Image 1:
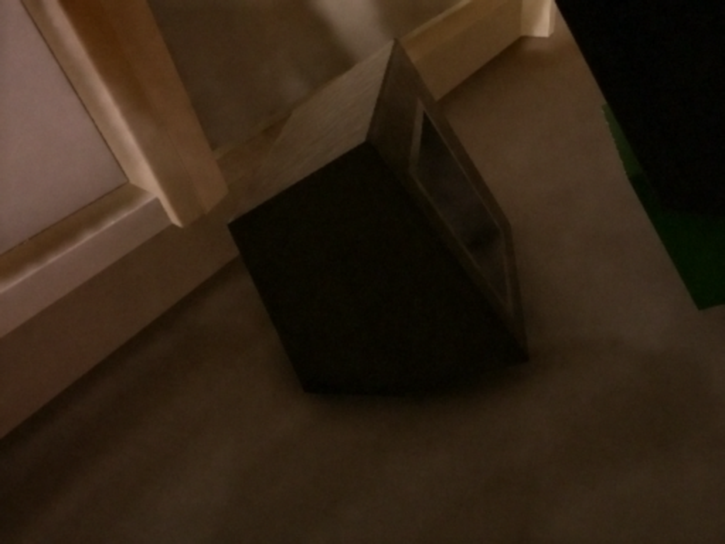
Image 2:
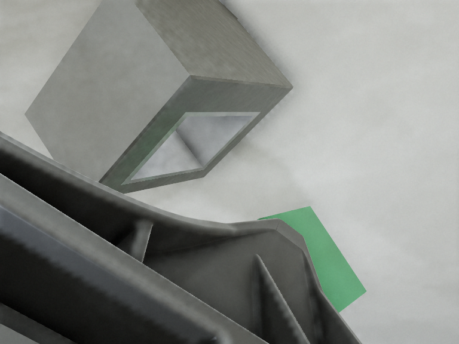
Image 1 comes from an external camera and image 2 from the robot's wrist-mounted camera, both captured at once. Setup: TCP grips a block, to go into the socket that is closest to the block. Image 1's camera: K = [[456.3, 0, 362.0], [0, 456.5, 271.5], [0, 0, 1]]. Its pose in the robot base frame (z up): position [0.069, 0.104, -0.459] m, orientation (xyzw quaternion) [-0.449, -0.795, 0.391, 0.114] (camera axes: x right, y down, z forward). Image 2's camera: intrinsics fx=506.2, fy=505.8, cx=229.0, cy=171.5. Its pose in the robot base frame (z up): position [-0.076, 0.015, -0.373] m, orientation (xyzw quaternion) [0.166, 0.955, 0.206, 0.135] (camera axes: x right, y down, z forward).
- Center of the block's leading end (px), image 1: [649, 208]
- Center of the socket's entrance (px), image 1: [466, 209]
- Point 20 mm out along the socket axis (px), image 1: [550, 171]
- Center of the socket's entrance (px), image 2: [196, 145]
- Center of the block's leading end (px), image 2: [259, 231]
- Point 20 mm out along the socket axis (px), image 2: [230, 192]
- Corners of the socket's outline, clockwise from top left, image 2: [187, 116], [253, 115], [202, 167], [130, 180]
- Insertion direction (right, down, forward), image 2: [-0.58, -0.77, 0.24]
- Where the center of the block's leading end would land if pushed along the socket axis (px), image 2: [203, 156]
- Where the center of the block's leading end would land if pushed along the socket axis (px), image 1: [493, 266]
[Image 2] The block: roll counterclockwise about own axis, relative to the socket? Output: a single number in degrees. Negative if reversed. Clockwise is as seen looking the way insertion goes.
0
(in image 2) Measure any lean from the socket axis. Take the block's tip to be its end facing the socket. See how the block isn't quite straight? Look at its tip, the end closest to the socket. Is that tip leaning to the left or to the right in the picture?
Right
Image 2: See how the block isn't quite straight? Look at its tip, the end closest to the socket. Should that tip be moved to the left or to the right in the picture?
Left
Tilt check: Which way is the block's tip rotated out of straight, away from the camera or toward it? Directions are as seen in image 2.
The tip is rotated 2° away from the camera.
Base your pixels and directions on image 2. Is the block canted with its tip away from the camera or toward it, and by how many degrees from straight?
Tip away from the camera, 2°
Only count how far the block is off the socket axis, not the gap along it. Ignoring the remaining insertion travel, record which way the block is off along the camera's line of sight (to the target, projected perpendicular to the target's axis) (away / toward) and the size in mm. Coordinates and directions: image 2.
Away, 15.4 mm
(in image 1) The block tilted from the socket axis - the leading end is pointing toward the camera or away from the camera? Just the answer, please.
Away
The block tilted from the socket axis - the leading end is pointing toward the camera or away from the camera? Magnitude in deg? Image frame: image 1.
5 degrees away
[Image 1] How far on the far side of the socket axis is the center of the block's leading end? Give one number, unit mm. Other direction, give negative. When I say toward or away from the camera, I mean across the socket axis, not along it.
2.1
